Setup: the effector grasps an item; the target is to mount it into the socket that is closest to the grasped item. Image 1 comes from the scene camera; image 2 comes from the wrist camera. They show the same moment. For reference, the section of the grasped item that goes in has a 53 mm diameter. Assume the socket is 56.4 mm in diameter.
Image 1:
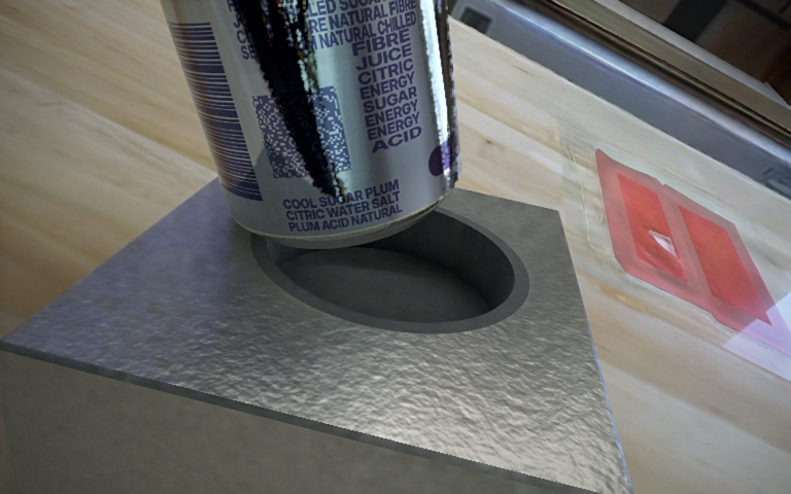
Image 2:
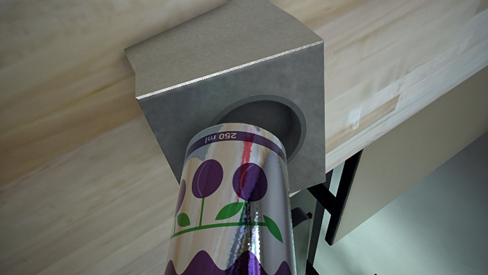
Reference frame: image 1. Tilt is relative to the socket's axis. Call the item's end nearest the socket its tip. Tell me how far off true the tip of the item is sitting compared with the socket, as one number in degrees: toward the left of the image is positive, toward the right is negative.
-18°
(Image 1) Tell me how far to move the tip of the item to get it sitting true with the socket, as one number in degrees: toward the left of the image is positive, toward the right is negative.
18°
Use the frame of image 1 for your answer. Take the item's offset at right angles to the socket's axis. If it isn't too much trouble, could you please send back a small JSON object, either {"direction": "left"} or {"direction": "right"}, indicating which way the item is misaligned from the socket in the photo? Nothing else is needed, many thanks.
{"direction": "left"}
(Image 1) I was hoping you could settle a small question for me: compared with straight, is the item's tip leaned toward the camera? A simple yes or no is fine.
No
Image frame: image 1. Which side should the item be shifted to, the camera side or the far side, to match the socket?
The camera side, 6.8 mm.
